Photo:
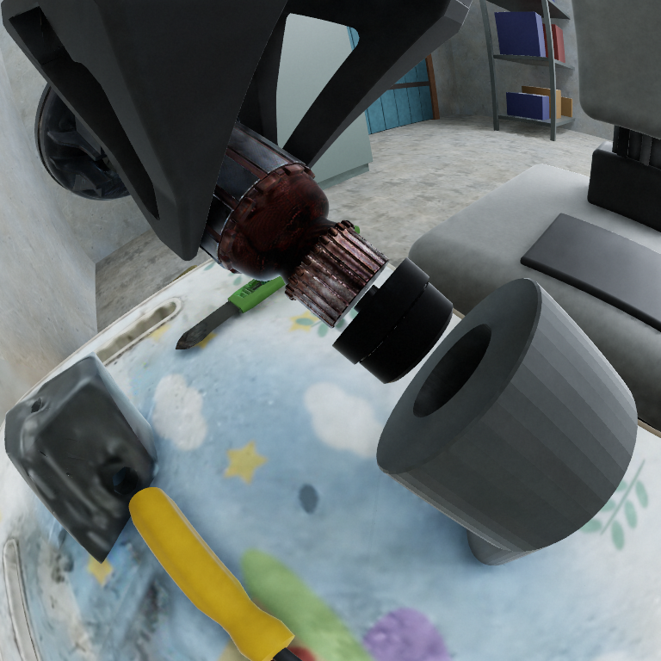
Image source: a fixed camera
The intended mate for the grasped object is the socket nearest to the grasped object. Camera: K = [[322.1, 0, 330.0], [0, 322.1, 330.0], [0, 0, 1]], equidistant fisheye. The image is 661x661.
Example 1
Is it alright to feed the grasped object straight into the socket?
Not yet. Tilt the grasped object's back end 2 deg down in the image, pivoting on its leading end. Then guide it straight in.
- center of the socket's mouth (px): (450, 369)
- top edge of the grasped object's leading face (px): (454, 305)
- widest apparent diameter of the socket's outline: 117 px
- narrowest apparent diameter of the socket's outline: 34 px
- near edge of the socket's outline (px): (466, 382)
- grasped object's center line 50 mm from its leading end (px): (272, 222)
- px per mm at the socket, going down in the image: 3.9
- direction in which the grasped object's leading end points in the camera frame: [0.76, 0.65, -0.05]
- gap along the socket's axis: 10 mm
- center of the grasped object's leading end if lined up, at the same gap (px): (421, 345)
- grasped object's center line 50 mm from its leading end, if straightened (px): (268, 228)
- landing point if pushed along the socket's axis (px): (450, 370)
